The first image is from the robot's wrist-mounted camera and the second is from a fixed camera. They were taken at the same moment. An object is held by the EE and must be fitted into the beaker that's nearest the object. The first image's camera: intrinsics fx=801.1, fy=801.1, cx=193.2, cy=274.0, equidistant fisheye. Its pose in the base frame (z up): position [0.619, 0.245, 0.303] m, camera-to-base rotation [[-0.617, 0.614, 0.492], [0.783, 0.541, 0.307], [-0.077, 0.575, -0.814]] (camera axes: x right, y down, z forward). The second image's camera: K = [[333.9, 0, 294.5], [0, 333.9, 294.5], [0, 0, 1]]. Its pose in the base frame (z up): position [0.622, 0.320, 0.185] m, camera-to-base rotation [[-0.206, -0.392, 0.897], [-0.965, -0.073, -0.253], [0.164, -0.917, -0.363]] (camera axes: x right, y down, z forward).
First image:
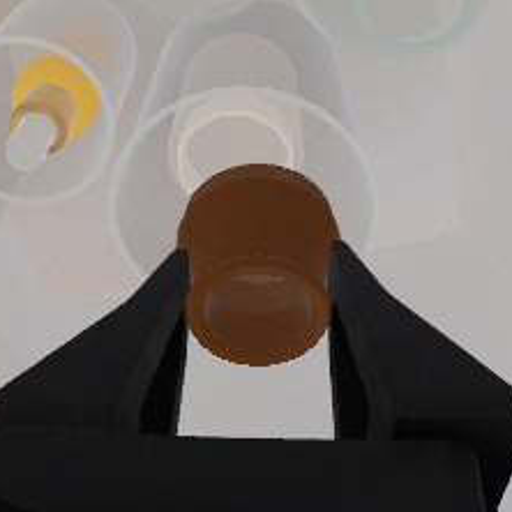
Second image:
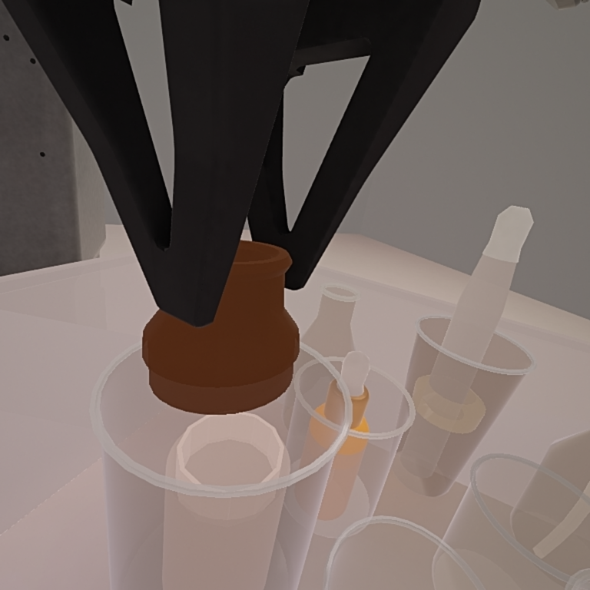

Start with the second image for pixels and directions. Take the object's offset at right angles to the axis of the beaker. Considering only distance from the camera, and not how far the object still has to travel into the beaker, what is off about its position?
It is too close to the camera
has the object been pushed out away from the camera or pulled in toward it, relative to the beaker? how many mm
pulled in toward the camera, 3.0 mm
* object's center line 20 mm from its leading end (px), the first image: (258, 278)
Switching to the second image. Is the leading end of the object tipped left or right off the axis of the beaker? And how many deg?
5° right
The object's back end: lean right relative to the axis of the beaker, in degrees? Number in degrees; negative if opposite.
-5
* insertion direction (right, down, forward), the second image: [-0.16, 0.92, 0.36]
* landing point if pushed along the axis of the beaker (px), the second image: (222, 386)
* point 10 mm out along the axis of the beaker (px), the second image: (236, 351)
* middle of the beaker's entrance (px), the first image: (243, 215)
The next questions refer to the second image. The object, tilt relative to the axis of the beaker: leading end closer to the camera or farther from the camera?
closer
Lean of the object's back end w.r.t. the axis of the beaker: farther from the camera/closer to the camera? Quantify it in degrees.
4° farther
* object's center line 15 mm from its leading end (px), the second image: (224, 319)
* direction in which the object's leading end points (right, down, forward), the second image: [-0.08, 0.95, 0.31]
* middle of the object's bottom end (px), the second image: (224, 369)
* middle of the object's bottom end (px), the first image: (258, 226)
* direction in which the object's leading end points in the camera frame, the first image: [0.07, -0.66, 0.75]
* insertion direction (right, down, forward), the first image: [0.08, -0.58, 0.81]
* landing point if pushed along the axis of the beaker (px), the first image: (258, 215)
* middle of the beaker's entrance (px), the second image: (232, 380)
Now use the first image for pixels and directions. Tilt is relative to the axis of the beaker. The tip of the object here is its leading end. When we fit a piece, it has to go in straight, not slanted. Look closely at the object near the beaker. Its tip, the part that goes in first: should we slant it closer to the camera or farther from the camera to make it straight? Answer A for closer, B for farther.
B
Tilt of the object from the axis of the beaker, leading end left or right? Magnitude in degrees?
1° left
